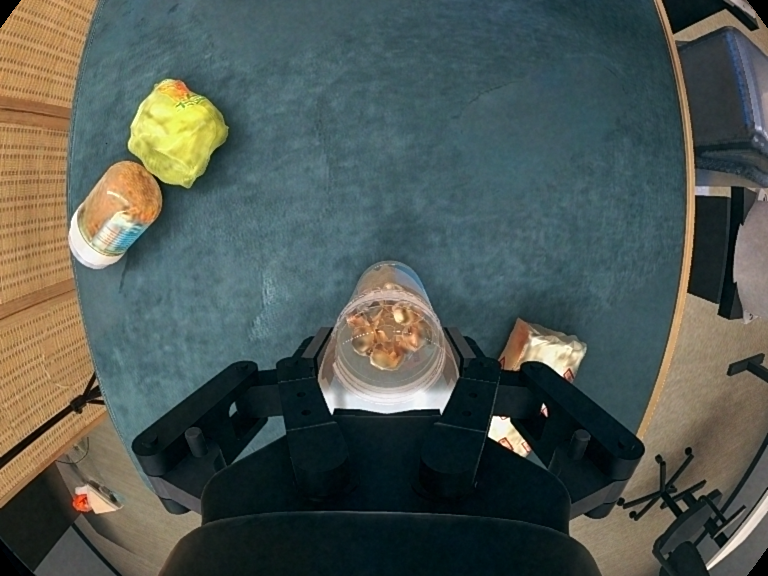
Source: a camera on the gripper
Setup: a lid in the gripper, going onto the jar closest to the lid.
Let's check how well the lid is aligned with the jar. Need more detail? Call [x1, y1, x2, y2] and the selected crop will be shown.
[300, 260, 500, 460]
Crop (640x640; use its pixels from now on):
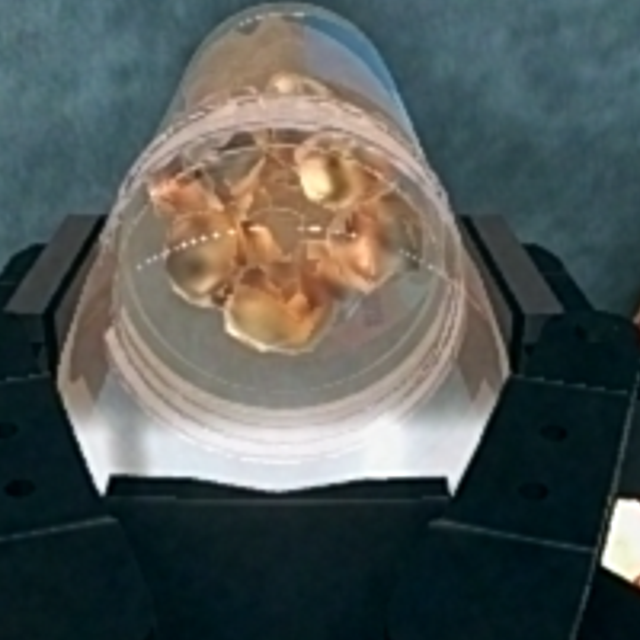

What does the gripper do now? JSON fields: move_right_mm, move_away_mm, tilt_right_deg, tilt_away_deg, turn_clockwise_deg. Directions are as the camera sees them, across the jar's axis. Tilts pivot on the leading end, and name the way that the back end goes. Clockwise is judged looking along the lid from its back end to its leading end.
{"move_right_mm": -0.6, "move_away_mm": -0.3, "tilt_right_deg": -1, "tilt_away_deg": -6, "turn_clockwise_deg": 0}

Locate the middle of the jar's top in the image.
[280, 306]

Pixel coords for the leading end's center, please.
[283, 352]

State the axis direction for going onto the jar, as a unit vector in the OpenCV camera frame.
[0.02, -0.24, 0.97]

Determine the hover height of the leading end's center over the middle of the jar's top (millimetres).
13.3

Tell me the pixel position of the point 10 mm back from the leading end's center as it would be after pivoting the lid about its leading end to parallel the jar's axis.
[282, 391]

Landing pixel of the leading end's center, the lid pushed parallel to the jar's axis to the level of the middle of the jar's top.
[284, 308]

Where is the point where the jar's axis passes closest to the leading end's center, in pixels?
[278, 350]
